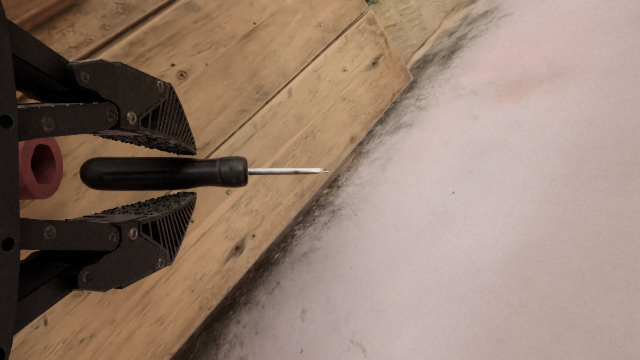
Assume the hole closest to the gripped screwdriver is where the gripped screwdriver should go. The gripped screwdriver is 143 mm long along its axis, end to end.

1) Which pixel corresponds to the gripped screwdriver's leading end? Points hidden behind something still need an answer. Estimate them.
(81, 173)
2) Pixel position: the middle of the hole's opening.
(44, 164)
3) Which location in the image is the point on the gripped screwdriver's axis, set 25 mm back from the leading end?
(130, 173)
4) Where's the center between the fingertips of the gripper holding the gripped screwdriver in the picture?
(186, 173)
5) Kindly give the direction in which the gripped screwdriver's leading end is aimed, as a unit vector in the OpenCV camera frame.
[-0.98, 0.01, -0.20]
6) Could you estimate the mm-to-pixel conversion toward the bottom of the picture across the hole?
1.9
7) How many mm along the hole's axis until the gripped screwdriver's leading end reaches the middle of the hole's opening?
13.5 mm
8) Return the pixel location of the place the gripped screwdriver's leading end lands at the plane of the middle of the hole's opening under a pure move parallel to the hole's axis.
(53, 173)
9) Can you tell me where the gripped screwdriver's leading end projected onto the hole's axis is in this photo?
(73, 164)
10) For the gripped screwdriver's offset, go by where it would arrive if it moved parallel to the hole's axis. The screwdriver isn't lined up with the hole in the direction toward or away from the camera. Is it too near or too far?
Too far
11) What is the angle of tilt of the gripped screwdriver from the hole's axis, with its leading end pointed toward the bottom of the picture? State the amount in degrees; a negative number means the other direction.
-1
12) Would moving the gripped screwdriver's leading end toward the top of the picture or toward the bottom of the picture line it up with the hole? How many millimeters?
5.0 mm up
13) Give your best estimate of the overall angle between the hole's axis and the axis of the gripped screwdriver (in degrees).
1
